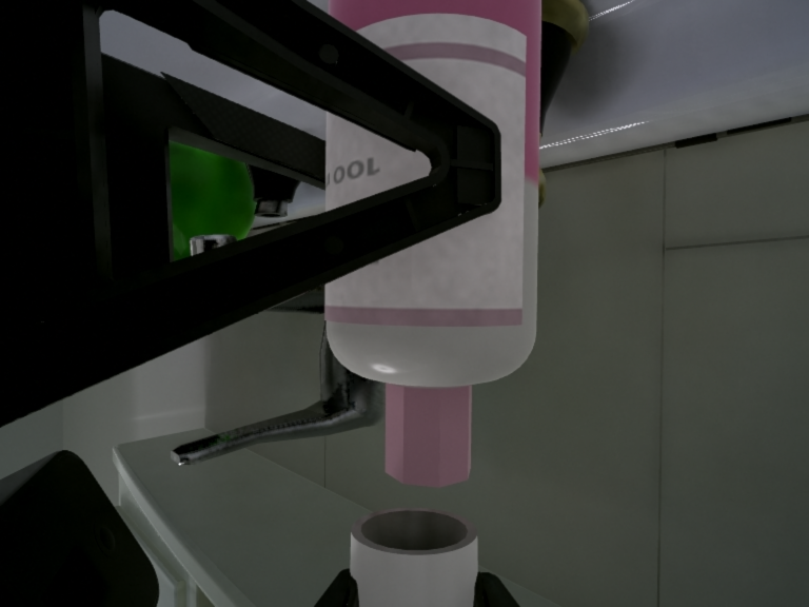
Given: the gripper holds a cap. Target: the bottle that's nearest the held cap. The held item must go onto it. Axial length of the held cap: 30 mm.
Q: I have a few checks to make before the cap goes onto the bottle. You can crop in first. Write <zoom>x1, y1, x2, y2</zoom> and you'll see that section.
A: <zoom>290, 367, 530, 607</zoom>
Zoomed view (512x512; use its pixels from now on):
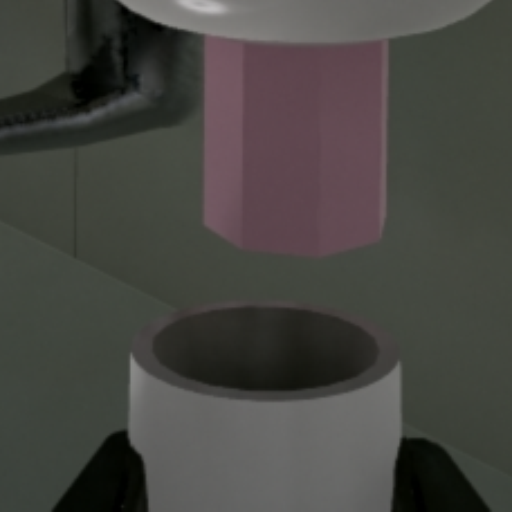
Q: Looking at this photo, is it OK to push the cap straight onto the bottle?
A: No. Swing the cap's tail end 7° further from the camera, pivoting on its leading end. Shift the cap 2.9 mm to the right and 11.8 mm further from the camera. Then slide it straight on.
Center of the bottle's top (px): (296, 220)
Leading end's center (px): (265, 344)
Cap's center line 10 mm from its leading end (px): (264, 464)
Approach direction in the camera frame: [0.01, -1.00, -0.02]
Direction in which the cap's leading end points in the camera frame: [0.01, -0.99, 0.11]
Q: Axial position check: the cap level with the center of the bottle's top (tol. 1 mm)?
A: No
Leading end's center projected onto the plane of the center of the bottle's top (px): (265, 269)
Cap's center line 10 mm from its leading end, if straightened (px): (264, 456)
